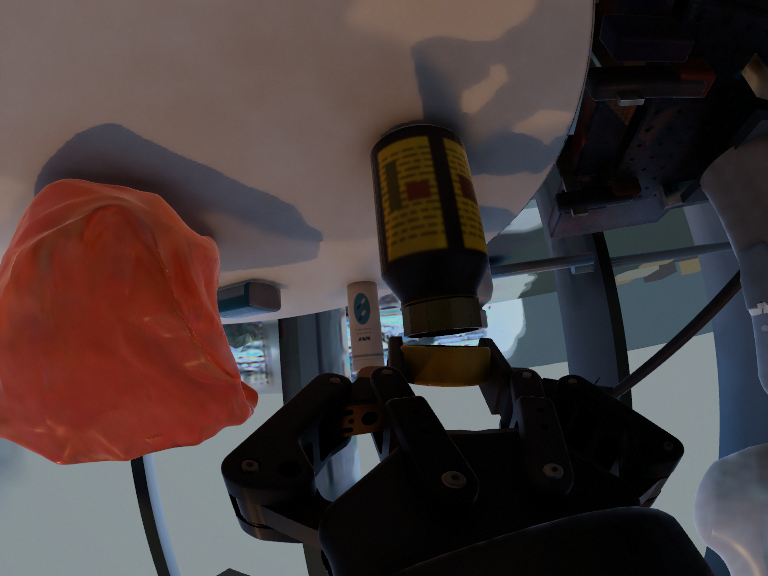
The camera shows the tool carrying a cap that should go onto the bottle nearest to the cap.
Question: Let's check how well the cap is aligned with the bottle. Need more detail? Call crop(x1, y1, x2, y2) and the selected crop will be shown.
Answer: crop(340, 260, 490, 410)
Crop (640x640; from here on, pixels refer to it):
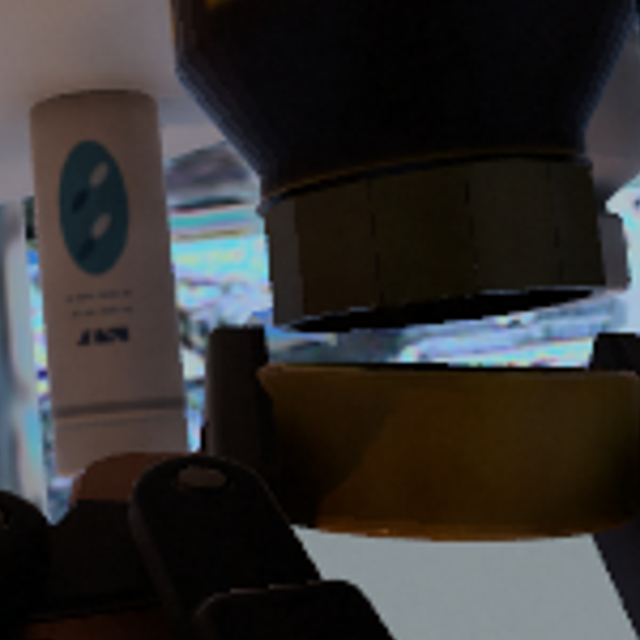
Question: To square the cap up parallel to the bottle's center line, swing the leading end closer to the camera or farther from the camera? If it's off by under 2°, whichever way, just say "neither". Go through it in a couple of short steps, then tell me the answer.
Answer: If it were straight, the cap would be seen about 88° from end-on
It's seen about 91° from end-on
Its back end leans 91 - 88 = 3° farther from the camera, so its leading end points closer to the camera
Answer: farther
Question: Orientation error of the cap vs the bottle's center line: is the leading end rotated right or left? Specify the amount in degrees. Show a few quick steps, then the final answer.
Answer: Leading end at (448, 365)
10 mm back along its center line: (444, 458)
If it were straight, that would be at (458, 457)
The difference has a component of 14.5 px left
At about 9.35 px/mm, that's 14.5 / 9.35 = 1.6 mm
Its back end leans asin(1.6 / 10) = 9° that way, so its leading end points right
Answer: right, 9°
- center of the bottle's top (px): (442, 313)
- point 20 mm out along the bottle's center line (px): (462, 498)
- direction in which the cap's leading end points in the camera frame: [0.05, -0.99, 0.14]
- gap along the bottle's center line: 5.6 mm
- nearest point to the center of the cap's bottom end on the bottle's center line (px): (448, 365)
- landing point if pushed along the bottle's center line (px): (442, 313)
